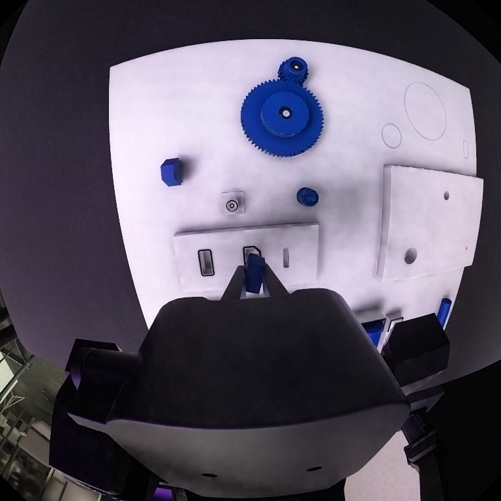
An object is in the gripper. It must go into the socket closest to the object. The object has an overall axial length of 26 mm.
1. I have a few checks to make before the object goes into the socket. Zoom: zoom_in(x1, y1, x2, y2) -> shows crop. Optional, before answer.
zoom_in(200, 210, 300, 310)
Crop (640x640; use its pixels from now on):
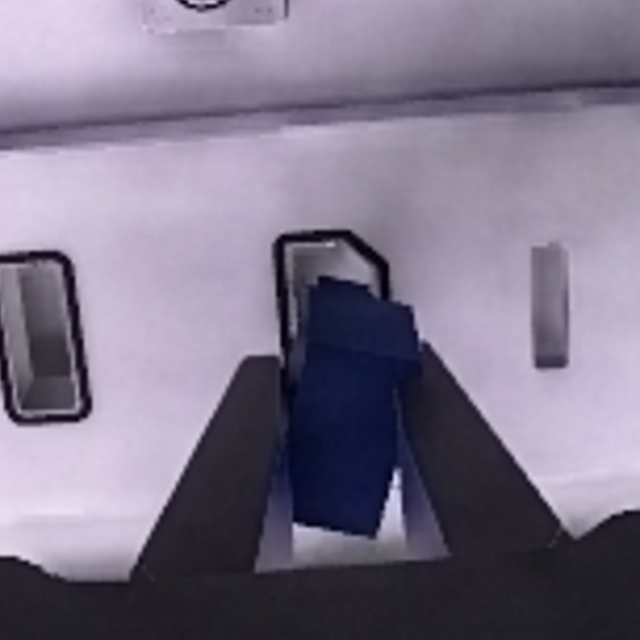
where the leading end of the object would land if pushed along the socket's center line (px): (333, 323)
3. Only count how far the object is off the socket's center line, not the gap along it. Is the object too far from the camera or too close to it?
Too far from the camera, by 0.9 mm.
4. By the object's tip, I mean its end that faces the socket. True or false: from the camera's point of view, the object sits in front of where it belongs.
False
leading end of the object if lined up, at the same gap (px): (337, 336)
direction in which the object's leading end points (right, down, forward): [-0.02, -0.34, 0.94]
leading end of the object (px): (335, 344)
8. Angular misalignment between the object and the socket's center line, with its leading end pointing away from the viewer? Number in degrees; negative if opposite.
-1
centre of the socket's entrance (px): (335, 316)
